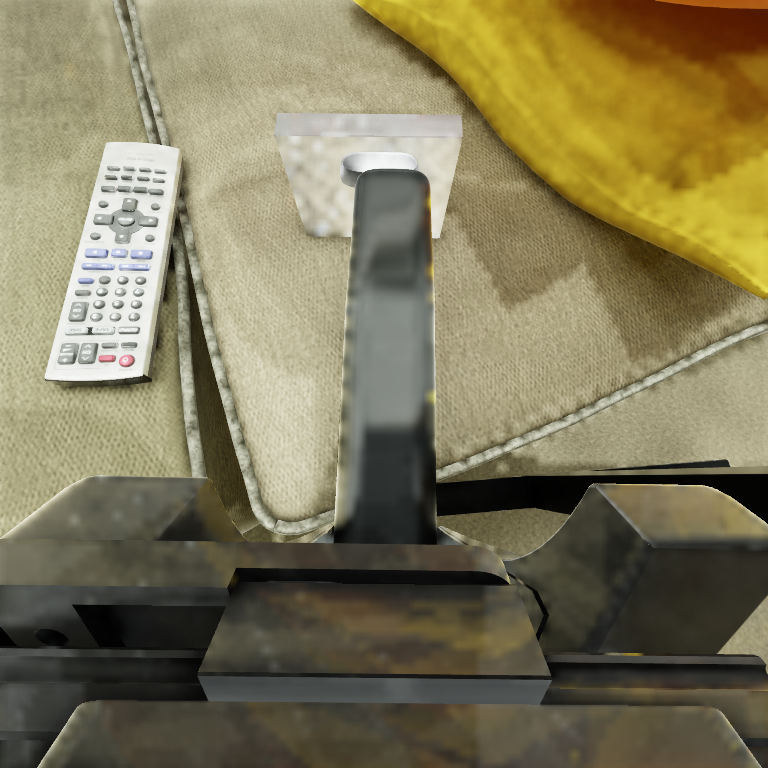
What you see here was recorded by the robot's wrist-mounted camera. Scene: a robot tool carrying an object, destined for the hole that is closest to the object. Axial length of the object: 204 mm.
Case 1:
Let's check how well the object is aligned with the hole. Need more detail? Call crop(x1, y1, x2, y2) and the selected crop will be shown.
crop(230, 120, 670, 560)
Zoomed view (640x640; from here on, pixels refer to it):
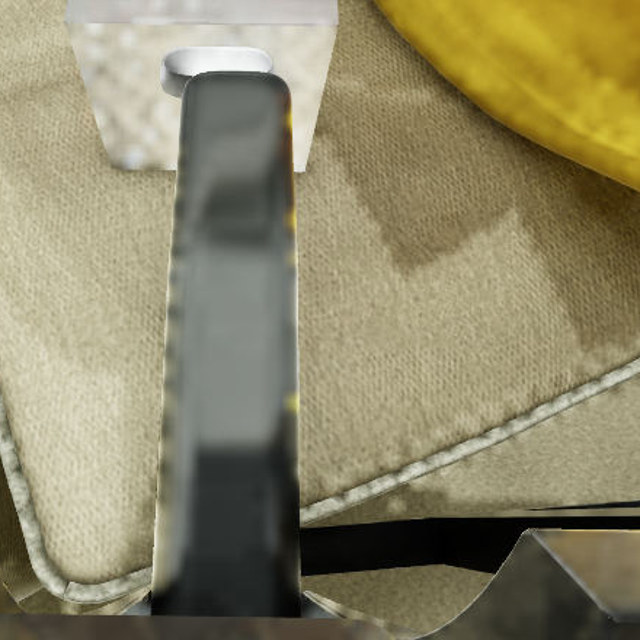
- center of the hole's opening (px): (217, 75)
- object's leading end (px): (237, 86)
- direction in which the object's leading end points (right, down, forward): [0.02, -0.99, 0.15]
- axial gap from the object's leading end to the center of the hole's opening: 3 mm
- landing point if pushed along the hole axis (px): (237, 80)
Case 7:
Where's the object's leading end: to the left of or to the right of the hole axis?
right
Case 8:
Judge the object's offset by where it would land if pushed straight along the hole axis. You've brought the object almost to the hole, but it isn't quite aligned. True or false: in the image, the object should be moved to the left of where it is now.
True
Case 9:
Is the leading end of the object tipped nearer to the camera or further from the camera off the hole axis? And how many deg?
nearer, 8°
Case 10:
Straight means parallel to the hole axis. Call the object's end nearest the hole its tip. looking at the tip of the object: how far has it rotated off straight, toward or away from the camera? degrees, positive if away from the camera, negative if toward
-8°
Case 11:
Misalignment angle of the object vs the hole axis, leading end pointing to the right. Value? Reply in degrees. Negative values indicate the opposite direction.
0
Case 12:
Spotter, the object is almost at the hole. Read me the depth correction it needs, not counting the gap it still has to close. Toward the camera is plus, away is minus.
+2 mm
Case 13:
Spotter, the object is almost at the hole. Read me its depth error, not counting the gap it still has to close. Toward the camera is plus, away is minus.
-2 mm
